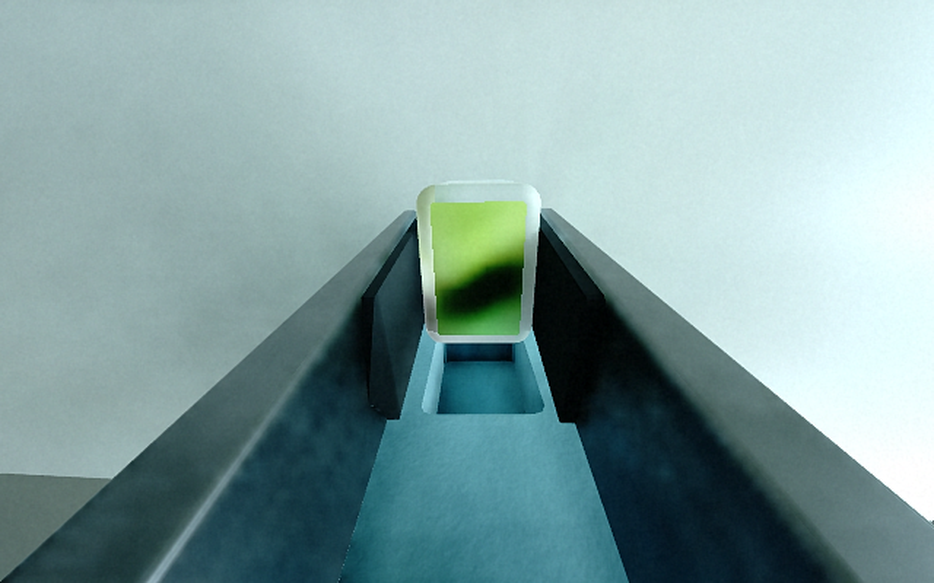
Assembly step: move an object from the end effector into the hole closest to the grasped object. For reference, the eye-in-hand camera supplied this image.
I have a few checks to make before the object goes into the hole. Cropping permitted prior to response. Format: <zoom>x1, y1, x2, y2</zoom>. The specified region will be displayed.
<zoom>300, 60, 740, 500</zoom>
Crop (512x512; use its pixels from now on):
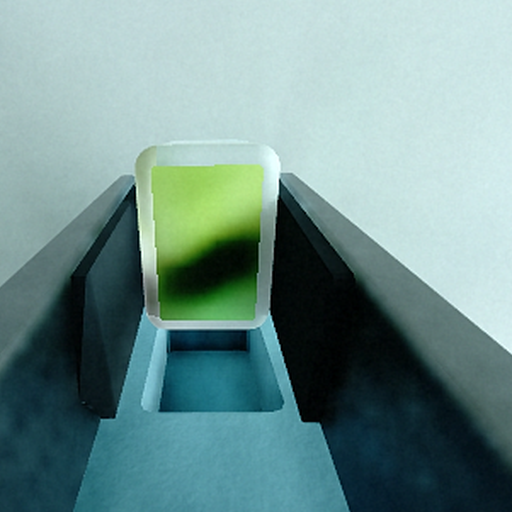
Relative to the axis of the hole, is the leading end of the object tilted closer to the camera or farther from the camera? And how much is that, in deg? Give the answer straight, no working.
Farther, 1 degree
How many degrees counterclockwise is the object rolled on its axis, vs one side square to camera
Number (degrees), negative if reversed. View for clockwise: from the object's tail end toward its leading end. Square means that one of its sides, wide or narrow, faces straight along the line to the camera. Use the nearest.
0
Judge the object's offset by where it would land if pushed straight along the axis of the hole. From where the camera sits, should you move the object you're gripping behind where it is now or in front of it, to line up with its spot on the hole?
In front
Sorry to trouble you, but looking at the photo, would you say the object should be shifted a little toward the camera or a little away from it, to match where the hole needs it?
toward
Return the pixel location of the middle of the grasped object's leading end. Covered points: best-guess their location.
(206,284)
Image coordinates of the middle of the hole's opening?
(209,339)
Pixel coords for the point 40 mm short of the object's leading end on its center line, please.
(205,154)
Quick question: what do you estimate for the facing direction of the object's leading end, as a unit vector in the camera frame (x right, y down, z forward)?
[0.02, 0.93, 0.37]
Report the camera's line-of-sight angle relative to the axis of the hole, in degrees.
58 degrees
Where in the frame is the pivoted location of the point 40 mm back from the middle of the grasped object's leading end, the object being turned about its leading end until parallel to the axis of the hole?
(204,154)
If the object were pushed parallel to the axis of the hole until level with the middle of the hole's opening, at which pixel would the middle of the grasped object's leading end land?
(206,330)
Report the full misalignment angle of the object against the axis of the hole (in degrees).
1 degree
